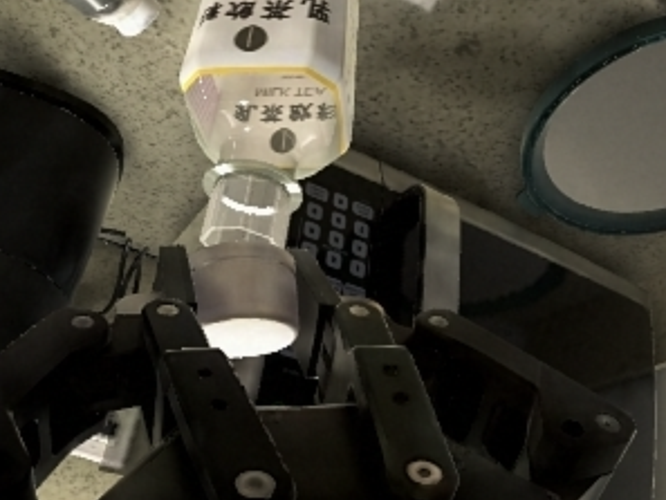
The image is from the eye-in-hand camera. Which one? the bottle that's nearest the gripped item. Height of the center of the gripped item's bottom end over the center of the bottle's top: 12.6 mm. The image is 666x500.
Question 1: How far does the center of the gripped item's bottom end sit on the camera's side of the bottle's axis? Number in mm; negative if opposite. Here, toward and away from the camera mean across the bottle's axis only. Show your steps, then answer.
Leading end at (238, 266), bottle at (240, 247)
Gap along the axis ≈ 12.6 mm
Pushed straight on, it lands at (247, 228)
Its miss has a component of 19.7 px nearer to the camera
Scale that way ≈ 1.5 px/mm
Offset = 19.7 / 1.5 = 13.1 mm
So: +13.1
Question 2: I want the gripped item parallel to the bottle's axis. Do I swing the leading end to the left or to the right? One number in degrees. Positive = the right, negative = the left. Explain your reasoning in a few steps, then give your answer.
Leading end at (238, 266)
20 mm back along its center line: (241, 333)
If it were straight, that would be at (223, 332)
The difference has a component of 17.6 px to the right
At about 3.72 px/mm, that's 17.6 / 3.72 = 4.7 mm
Its back end leans asin(4.7 / 20) = 14° that way, so its leading end points to the left
So: +14
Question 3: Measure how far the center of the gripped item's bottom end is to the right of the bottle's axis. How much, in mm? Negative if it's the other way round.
+0.7
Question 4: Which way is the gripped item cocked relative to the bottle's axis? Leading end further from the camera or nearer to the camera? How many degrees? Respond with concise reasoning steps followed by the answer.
If it were straight, the gripped item would be seen about 66° from end-on
It's seen about 64° from end-on
Its back end leans 66 - 64 = 2° nearer to the camera, so its leading end points further from the camera
So: further, 2 deg
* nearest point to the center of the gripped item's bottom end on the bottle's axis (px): (232, 283)
